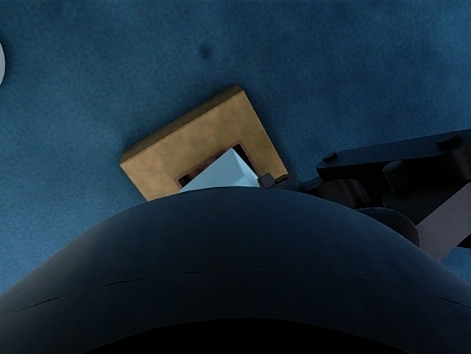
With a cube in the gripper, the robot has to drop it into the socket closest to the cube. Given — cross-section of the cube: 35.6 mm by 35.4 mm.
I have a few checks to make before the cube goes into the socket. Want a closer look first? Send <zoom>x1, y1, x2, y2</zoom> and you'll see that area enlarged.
<zoom>150, 90, 320, 260</zoom>
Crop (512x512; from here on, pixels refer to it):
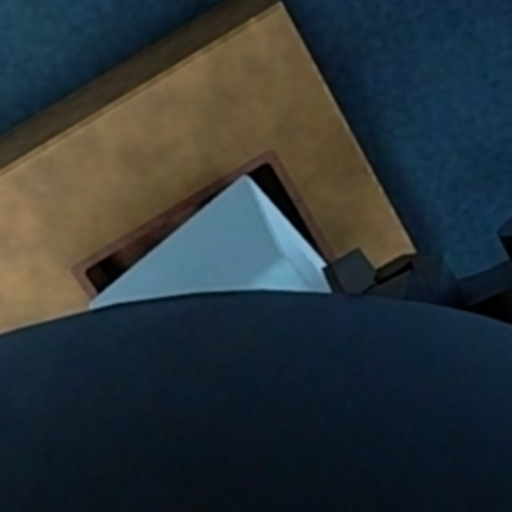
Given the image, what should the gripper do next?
Twist the cube 10° clockwise, as seen from its tail end. Then slide it straight in.
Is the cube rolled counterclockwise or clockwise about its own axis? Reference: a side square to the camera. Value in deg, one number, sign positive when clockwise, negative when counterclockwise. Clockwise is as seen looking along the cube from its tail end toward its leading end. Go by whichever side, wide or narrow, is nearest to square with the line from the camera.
-23
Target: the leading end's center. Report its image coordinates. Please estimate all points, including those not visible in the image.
(230, 306)
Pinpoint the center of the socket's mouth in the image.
(227, 297)
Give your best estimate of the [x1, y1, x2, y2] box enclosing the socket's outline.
[82, 160, 363, 423]
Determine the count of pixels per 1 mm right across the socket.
5.6
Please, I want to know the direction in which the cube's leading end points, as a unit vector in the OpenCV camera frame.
[-0.16, -0.39, 0.91]
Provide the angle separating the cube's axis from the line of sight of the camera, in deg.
26
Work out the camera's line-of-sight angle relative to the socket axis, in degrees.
27
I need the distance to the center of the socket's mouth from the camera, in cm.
20.9 cm
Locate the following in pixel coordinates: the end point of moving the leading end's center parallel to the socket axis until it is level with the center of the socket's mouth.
(226, 297)
